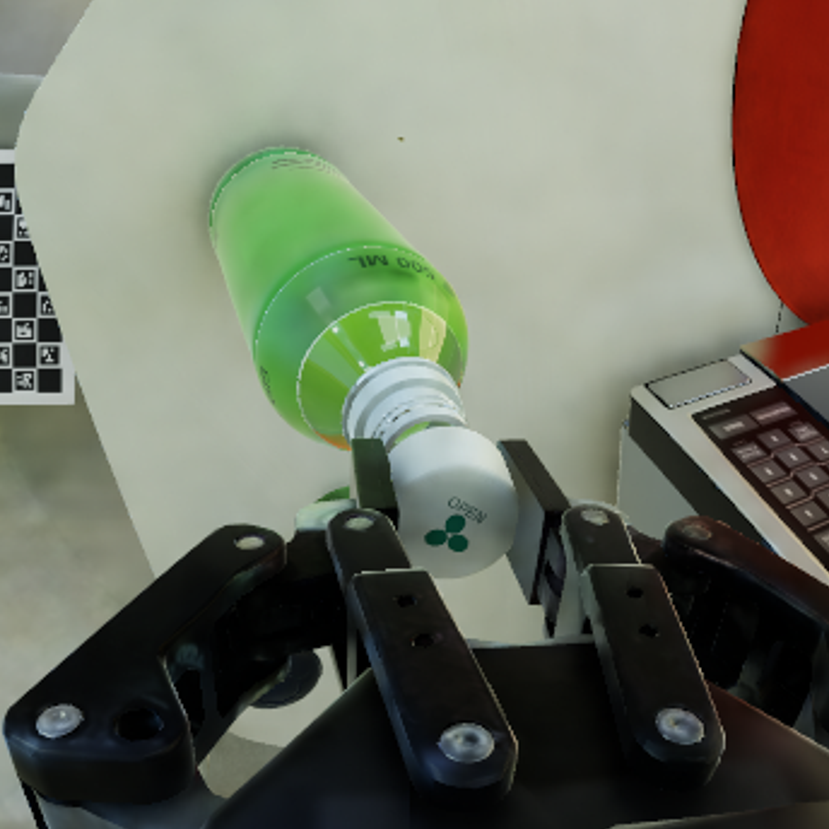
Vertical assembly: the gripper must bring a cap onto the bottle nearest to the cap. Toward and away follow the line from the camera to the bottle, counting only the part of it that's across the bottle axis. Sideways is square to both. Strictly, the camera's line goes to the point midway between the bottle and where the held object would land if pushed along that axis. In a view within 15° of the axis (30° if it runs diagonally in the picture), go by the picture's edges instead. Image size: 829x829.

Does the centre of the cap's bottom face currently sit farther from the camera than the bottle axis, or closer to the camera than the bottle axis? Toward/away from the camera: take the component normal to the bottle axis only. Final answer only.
Closer

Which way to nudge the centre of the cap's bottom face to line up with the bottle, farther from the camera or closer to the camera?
Farther

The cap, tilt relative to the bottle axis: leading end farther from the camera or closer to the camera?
Farther

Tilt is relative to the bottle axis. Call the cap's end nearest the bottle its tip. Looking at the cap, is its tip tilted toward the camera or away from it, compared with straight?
away

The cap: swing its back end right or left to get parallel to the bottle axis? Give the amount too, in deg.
Right, 8°

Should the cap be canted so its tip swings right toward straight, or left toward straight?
Left
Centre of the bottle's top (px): [427, 457]
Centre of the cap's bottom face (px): [441, 482]
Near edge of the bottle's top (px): [406, 422]
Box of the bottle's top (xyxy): [379, 414, 474, 497]
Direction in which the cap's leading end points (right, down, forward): [0.00, -0.55, 0.83]
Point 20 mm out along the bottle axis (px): [456, 508]
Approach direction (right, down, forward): [-0.22, -0.62, 0.76]
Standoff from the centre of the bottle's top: 14.1 mm
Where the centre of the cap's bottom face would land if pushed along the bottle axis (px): [421, 447]
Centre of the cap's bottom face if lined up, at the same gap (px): [447, 492]
